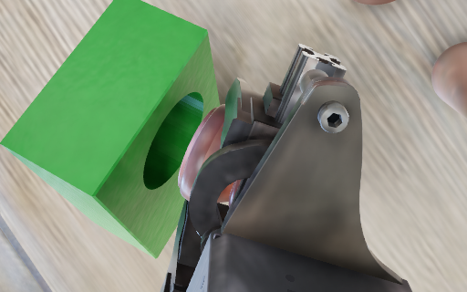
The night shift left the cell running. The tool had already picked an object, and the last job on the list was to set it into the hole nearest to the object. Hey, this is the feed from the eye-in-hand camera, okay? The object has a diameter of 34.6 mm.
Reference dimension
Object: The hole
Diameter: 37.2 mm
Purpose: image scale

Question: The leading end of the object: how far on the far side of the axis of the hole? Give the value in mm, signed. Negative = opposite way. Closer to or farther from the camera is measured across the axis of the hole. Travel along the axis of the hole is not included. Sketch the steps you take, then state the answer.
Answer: Leading end at (199, 147), hole at (175, 141)
Gap along the axis ≈ 10.2 mm
Pushed straight in, it lands at (173, 134)
Its miss has a component of 5.2 px to the near side
Scale that way ≈ 1.02 px/mm
Offset = 5.2 / 1.02 = 5.1 mm
=> -5.1

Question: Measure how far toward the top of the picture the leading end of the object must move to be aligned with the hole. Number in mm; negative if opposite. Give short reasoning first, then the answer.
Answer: Leading end at (199, 147), hole at (175, 141)
Gap along the axis ≈ 10.2 mm
Pushed straight in, it lands at (173, 134)
Its miss has a component of 5.6 px toward the top of the picture
Scale that way ≈ 2.94 px/mm
Offset = 5.6 / 2.94 = 1.9 mm
=> -1.9

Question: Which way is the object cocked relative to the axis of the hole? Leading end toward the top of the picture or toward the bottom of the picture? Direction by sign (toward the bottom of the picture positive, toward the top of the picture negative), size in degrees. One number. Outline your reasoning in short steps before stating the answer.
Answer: Leading end at (199, 147)
10 mm back along its center line: (226, 160)
If it were straight, that would be at (225, 160)
The difference has a component of 1.0 px toward the top of the picture
At about 3.06 px/mm, that's 1.0 / 3.06 = 0.3 mm
Its rear end leans asin(0.3 / 10) = 2° that way, so its leading end points toward the bottom of the picture
=> 2

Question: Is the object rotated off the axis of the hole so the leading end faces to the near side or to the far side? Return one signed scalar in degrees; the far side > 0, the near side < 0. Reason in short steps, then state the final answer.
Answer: If it were straight, the object would be seen about 73° from end-on
It's seen about 77° from end-on
Its rear end leans 77 - 73 = 4° to the far side, so its leading end points to the near side
=> -4

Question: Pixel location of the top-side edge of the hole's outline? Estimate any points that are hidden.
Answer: (200, 93)

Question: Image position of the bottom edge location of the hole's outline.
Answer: (150, 189)

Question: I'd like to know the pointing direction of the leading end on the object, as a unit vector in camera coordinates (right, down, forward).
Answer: [-0.89, -0.42, 0.16]

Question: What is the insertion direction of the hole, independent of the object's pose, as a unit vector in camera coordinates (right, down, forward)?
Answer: [-0.87, -0.44, 0.24]
